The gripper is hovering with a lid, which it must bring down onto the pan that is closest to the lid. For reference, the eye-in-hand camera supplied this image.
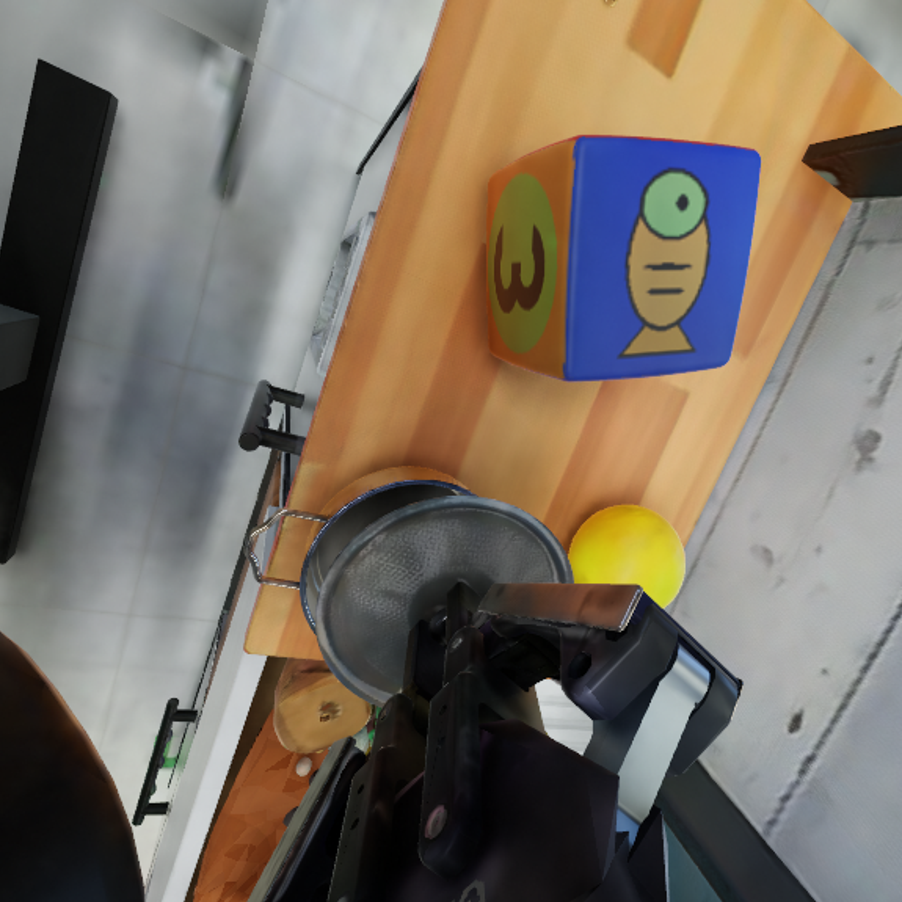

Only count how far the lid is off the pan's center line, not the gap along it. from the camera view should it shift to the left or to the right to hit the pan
to the left
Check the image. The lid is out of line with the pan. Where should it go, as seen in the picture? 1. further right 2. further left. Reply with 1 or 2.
2
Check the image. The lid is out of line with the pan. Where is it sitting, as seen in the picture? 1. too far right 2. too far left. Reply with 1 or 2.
1
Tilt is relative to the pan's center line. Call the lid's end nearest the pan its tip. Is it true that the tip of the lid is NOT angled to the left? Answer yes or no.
yes
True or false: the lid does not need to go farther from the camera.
False
